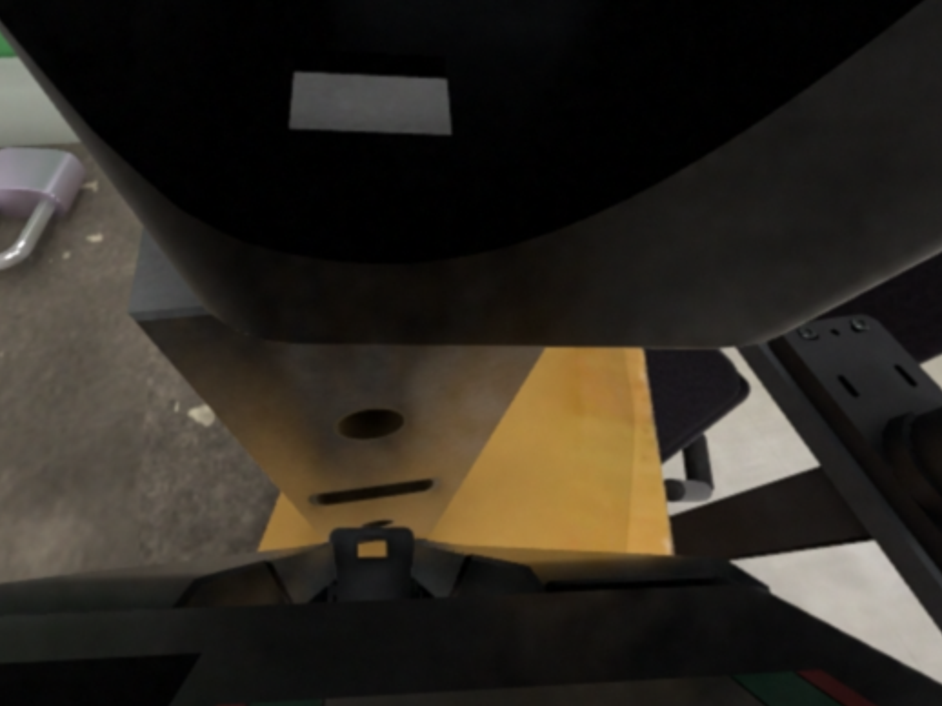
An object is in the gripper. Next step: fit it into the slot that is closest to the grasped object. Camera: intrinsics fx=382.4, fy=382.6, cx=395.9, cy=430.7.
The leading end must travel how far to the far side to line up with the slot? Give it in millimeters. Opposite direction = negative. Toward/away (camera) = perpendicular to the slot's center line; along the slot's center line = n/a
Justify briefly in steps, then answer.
Leading end at [371, 526], slot at [375, 492]
Gap along the axis ≈ 7.6 mm
Pushed straight in, it lands at [368, 501]
Its miss has a component of 7.5 px to the far side
Scale that way ≈ 0.94 px/mm
Offset = 7.5 / 0.94 = 8.0 mm
Final answer: -8.0
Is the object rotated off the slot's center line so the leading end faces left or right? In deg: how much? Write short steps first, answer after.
Leading end at [371, 526]
10 mm back along its center line: [372, 563]
If it were straight, that would be at [376, 563]
The difference has a component of 3.8 px left
At about 3.64 px/mm, that's 3.8 / 3.64 = 1.0 mm
Its back end leans asin(1.0 / 10) = 6° that way, so its leading end points right
Final answer: 6° right
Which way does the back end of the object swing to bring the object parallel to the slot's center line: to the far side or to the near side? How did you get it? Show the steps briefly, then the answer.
If it were straight, the object would be seen about 79° from end-on
It's seen about 81° from end-on
Its back end leans 81 - 79 = 2° to the far side, so its leading end points to the near side
Final answer: near side
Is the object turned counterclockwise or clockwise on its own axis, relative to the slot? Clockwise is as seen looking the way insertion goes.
clockwise
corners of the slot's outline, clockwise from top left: [312, 494], [435, 477], [431, 490], [319, 506]
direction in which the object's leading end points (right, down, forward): [-0.04, -0.92, 0.38]
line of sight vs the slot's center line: 74°
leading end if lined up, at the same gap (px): [379, 519]
